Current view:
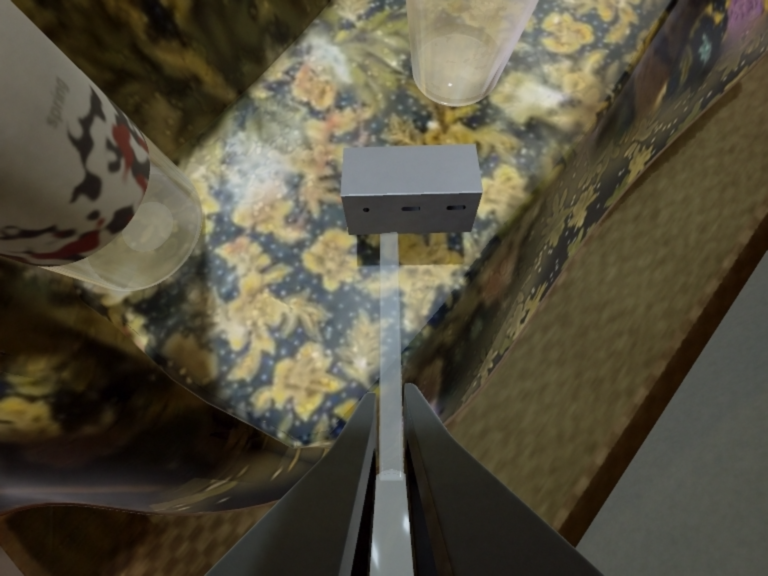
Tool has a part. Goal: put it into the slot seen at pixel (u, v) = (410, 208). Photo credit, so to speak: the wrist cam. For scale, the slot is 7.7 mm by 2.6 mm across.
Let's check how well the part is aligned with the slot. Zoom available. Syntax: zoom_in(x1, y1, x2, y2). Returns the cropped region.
zoom_in(320, 190, 450, 320)
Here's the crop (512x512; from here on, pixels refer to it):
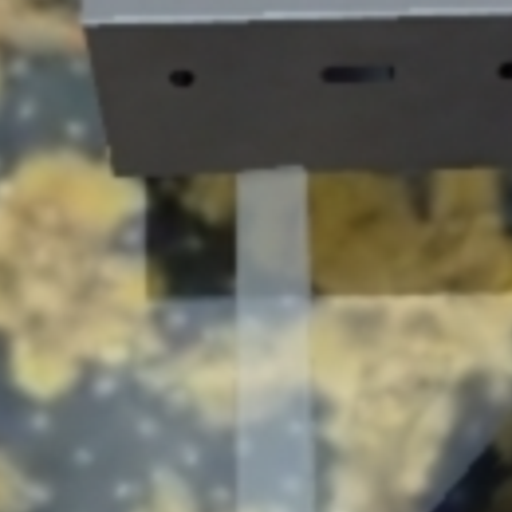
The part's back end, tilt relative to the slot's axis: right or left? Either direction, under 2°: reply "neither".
neither
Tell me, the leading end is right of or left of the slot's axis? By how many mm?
Left, 9 mm
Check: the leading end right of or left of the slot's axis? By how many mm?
Left, 9 mm
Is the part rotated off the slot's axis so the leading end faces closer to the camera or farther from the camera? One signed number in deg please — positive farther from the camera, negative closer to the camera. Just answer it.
0
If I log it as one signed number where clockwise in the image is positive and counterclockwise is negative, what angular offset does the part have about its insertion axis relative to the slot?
-9°
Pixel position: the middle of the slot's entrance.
(358, 74)
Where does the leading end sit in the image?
(271, 171)
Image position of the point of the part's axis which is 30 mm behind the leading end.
(275, 449)
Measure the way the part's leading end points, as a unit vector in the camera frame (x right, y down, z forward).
[-0.01, -0.89, 0.45]
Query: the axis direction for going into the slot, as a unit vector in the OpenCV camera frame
[0.00, -0.89, 0.46]
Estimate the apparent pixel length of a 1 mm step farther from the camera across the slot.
6.3
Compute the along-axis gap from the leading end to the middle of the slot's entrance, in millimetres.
12 mm
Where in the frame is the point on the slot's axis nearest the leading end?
(362, 170)
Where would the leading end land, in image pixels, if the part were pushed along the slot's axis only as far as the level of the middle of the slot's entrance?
(270, 75)
